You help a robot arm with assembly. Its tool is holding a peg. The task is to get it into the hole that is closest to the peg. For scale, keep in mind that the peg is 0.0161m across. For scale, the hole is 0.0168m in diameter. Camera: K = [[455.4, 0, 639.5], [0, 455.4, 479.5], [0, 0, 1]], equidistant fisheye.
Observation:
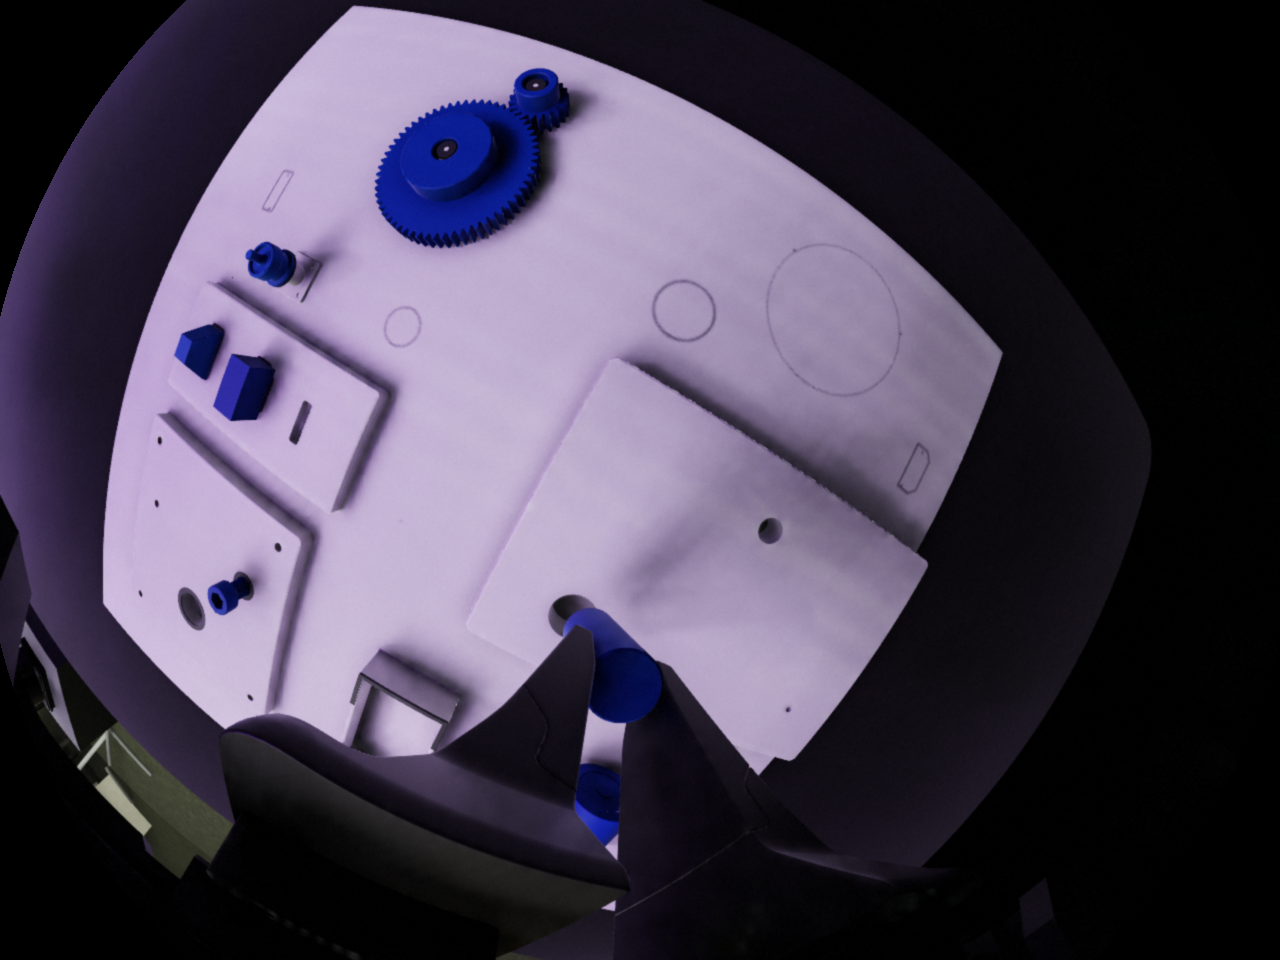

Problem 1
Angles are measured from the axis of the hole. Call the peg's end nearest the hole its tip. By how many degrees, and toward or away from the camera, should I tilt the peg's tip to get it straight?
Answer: 15 degrees, toward the camera.

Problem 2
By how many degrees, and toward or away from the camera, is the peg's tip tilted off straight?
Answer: 15 degrees, away from the camera.

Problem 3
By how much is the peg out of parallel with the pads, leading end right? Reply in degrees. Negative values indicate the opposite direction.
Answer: 1

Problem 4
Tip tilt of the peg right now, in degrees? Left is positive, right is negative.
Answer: +7°

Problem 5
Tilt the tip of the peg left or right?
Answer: Right

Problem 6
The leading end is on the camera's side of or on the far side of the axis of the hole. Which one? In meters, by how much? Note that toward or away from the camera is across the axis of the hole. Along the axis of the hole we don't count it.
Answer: Camera's side, 0.0037 m

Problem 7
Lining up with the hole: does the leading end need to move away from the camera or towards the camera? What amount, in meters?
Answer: Away, 0.0037 m

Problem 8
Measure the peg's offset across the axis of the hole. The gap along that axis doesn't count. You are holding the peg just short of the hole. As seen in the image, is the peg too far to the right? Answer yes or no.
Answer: Yes

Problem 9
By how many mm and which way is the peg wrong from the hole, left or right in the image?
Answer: 5.4 mm right
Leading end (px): (589, 633)
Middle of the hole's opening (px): (573, 617)
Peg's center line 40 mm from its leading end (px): (615, 673)
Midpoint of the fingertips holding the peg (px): (605, 659)
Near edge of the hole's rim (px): (574, 594)
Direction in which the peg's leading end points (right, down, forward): [-0.24, 0.11, 0.96]
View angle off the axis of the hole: 25°
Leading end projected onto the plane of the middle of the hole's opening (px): (590, 608)
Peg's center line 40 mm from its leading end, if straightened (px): (590, 714)
